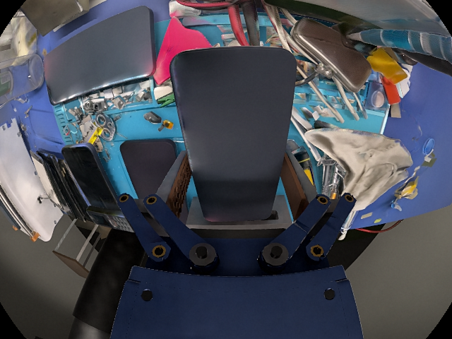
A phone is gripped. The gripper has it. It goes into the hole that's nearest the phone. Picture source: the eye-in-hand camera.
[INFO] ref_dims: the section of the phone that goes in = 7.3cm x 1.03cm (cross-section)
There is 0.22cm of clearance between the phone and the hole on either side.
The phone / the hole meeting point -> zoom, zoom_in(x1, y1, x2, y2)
zoom_in(130, 0, 410, 280)
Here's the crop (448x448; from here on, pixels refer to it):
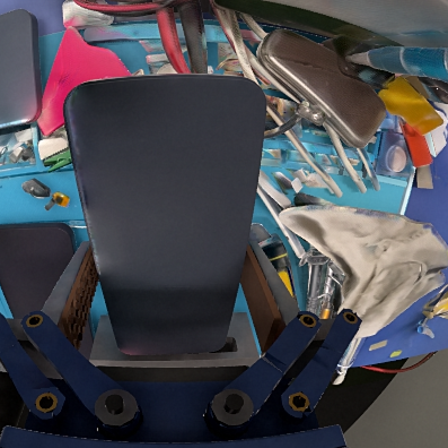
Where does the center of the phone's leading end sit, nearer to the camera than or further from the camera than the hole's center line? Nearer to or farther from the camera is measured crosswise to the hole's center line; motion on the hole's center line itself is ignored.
nearer
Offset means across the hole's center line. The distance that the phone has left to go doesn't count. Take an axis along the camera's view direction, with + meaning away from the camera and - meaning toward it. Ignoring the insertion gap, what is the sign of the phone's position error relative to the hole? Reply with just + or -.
-
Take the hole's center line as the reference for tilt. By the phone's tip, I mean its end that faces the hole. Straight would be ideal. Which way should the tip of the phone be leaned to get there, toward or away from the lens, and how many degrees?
Toward the lens, 9°
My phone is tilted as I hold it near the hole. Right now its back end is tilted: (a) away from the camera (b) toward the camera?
b
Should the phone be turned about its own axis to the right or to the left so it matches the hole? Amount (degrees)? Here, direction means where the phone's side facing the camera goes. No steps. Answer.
left, 1°
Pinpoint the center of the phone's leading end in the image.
(171, 348)
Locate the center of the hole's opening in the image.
(183, 346)
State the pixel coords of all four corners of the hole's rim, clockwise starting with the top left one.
(130, 338), (234, 336), (238, 351), (128, 354)
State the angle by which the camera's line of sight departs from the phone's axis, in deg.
31°
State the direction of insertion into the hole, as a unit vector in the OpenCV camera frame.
[0.05, 0.83, 0.56]
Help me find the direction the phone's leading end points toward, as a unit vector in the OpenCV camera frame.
[0.06, 0.73, 0.68]
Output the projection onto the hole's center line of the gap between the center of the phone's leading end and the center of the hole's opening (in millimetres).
2 mm
